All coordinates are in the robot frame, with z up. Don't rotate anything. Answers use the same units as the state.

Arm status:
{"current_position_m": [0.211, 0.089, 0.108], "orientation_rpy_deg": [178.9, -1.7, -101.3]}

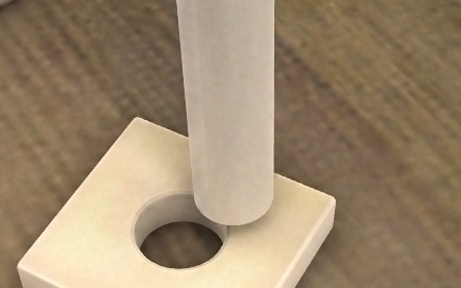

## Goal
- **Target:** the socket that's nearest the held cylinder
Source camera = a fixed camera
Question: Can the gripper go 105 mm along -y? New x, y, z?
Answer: [0.211, -0.016, 0.108]

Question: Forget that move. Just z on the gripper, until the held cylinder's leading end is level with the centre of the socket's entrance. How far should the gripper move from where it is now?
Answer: [0.000, 0.000, -0.004]
